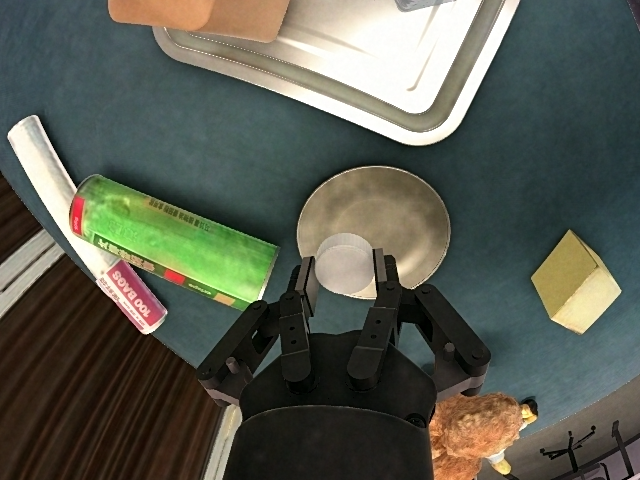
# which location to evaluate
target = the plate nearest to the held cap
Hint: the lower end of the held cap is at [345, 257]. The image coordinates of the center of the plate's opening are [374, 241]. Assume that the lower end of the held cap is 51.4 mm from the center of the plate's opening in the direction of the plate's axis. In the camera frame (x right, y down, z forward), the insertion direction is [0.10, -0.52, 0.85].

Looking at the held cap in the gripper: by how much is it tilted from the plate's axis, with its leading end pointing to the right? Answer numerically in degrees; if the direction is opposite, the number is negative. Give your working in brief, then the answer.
Leading end at [345, 257]
10 mm back along its center line: [344, 266]
If it were straight, that would be at [345, 266]
The difference has a component of 0.2 px to the left
At about 1.51 px/mm, that's 0.2 / 1.51 = 0.1 mm
Its tail end leans asin(0.1 / 10) = 1° that way, so its leading end points to the right
So: 1

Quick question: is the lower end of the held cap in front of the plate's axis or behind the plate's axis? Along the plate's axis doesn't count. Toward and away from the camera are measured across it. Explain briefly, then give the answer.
Leading end at [345, 257], plate at [374, 241]
Gap along the axis ≈ 51.4 mm
Pushed straight in, it lands at [347, 222]
Its miss has a component of 19.3 px toward the viewer
Scale that way ≈ 1.04 px/mm
Offset = 19.3 / 1.04 = 18.6 mm
So: In front

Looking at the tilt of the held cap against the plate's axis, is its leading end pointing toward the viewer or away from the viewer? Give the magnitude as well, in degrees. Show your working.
If it were straight, the held cap would be seen about 35° from end-on
It's seen about 34° from end-on
Its tail end leans 35 - 34 = 1° toward the viewer, so its leading end points away from the viewer
So: Away, 1°
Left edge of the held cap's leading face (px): [316, 258]
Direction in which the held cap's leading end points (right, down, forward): [0.11, -0.50, 0.86]
